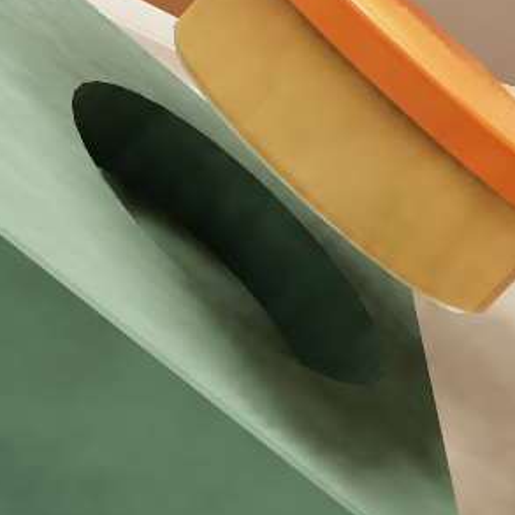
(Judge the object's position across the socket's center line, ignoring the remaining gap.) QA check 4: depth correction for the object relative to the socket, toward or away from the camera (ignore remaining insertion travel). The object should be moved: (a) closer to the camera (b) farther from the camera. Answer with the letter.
b
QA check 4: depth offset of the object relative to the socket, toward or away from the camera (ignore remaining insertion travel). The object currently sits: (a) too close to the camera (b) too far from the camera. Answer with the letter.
a
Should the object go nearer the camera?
No
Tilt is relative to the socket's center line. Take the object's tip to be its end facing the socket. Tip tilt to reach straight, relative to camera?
4° away from the camera.
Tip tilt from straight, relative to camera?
4° toward the camera.
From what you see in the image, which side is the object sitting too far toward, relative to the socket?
The right
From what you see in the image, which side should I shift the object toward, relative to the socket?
The left
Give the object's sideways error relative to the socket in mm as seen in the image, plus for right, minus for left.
+4.4 mm
